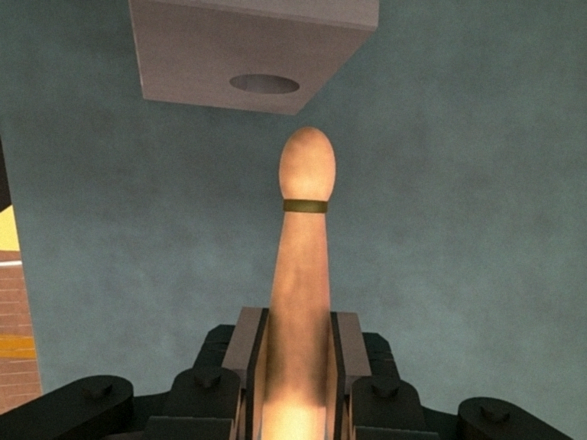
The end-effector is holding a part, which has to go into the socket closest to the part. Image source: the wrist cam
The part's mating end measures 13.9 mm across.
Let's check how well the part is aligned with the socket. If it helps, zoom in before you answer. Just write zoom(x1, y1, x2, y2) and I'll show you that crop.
zoom(130, 20, 430, 320)
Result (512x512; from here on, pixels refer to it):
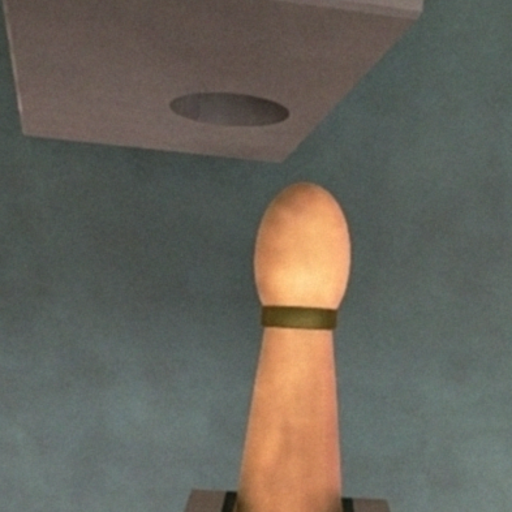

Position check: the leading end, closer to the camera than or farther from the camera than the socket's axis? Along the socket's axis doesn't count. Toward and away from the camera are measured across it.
farther

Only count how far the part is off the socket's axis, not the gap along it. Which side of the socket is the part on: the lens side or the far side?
the far side

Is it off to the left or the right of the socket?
right

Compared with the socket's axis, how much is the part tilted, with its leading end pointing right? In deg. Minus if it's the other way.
0

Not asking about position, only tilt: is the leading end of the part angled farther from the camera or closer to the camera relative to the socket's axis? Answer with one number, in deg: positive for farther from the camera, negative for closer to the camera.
-4

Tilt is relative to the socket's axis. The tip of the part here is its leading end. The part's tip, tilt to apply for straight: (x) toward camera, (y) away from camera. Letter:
y
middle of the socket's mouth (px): (229, 110)
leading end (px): (306, 183)
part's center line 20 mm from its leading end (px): (298, 322)
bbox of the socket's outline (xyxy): [169, 92, 289, 126]
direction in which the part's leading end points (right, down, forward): [0.06, -1.00, -0.01]
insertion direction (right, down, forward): [0.06, -1.00, 0.06]
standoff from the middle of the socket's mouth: 8 mm
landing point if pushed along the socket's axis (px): (309, 128)
